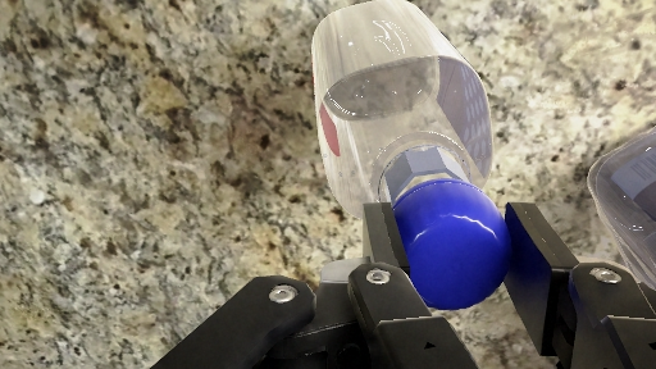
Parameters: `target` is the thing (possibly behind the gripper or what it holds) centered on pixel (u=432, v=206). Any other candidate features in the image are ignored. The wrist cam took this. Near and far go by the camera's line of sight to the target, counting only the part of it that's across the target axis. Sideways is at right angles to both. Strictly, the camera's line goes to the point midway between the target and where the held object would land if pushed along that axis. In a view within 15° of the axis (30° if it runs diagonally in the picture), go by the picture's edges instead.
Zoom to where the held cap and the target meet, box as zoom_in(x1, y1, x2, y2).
zoom_in(350, 70, 580, 300)
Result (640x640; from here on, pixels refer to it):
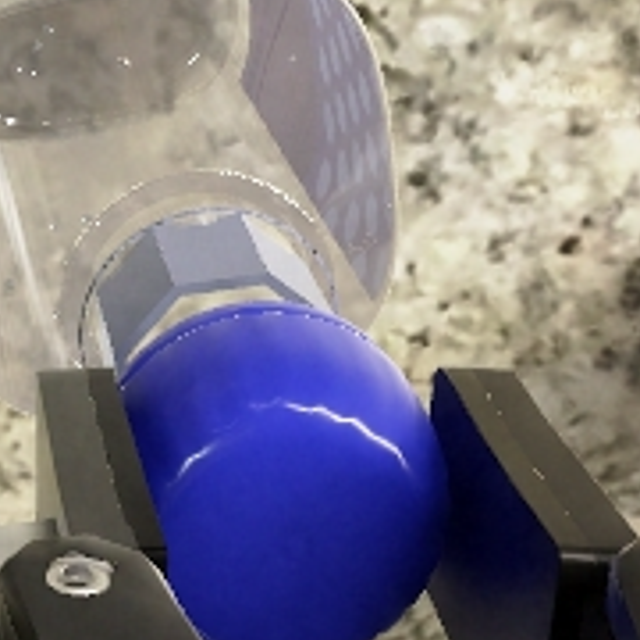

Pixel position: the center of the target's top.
[228, 380]

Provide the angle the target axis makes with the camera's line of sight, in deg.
30

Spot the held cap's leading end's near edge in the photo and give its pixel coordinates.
[197, 306]

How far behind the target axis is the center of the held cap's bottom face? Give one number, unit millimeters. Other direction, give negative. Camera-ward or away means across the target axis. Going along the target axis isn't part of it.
-5

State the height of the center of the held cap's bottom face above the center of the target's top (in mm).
22

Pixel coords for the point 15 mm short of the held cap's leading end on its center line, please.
[279, 516]

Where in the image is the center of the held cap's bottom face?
[250, 440]

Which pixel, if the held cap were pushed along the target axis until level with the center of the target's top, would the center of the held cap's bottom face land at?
[211, 342]

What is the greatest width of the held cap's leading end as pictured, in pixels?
319

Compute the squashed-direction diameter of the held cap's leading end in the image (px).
277

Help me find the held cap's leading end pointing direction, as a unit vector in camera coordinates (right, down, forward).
[-0.02, -0.40, 0.92]
